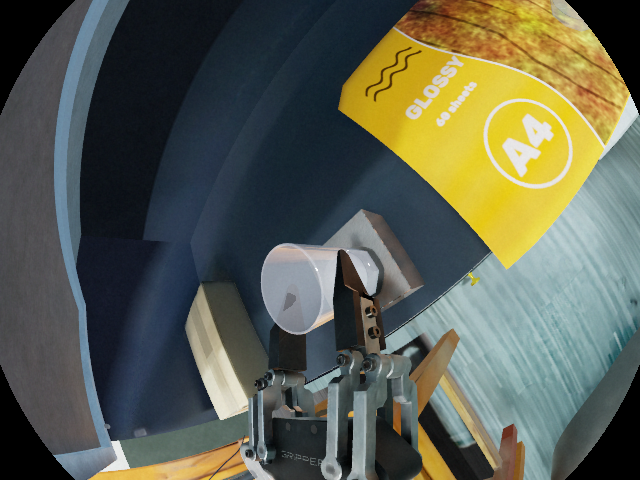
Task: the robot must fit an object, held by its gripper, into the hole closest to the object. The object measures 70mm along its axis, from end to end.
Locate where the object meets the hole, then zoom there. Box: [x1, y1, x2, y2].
[290, 160, 470, 340]
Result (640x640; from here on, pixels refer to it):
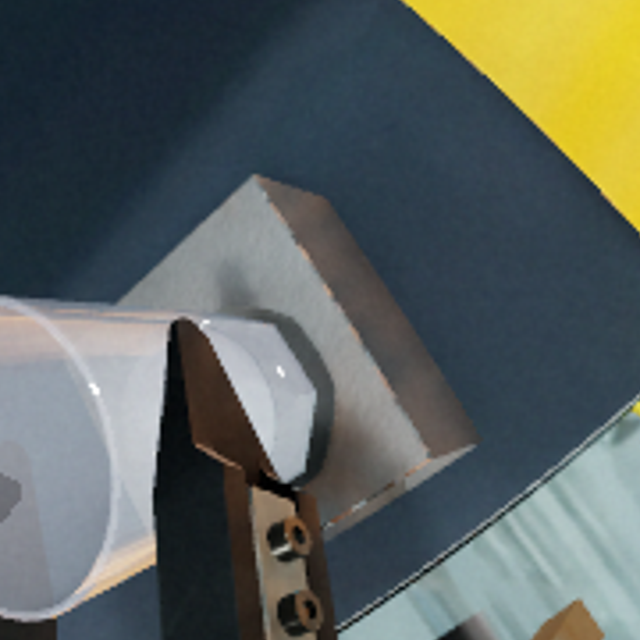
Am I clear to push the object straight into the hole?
Not yet. Swing the object's tail end 4° toward the top of the picture, pivoting on its leading end. Then guide it straight in.
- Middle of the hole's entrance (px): (242, 407)
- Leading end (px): (234, 408)
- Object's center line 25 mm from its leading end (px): (165, 424)
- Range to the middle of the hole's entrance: 18.6 cm
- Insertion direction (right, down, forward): [0.66, 0.06, 0.74]
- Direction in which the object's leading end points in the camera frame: [0.65, -0.01, 0.76]
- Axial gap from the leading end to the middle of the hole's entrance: 3.5 mm
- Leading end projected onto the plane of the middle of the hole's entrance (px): (243, 407)
